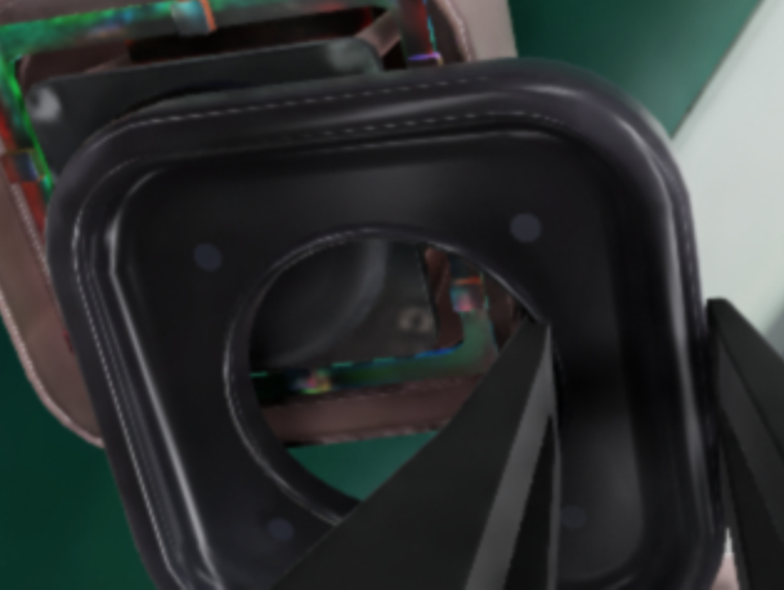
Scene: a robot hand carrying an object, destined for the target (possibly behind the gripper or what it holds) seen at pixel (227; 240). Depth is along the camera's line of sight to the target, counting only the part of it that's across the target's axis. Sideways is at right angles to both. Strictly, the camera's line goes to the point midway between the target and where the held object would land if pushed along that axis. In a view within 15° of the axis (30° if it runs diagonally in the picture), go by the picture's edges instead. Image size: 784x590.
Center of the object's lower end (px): (404, 371)
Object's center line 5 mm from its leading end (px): (393, 391)
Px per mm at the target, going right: 7.0
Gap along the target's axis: 6.4 mm
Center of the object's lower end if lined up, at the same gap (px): (207, 261)
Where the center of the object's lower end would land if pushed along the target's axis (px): (413, 345)
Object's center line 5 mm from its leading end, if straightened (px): (396, 393)
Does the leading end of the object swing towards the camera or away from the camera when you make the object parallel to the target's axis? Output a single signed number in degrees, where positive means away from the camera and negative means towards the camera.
0
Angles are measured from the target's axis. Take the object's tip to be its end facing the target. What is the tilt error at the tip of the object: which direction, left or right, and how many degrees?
Right, 6°
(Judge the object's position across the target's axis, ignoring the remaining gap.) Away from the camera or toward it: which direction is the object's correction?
Toward the camera.
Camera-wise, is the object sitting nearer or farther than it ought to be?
farther
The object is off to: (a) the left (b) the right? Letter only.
b
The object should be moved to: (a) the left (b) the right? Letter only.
a
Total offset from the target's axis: 32.0 mm
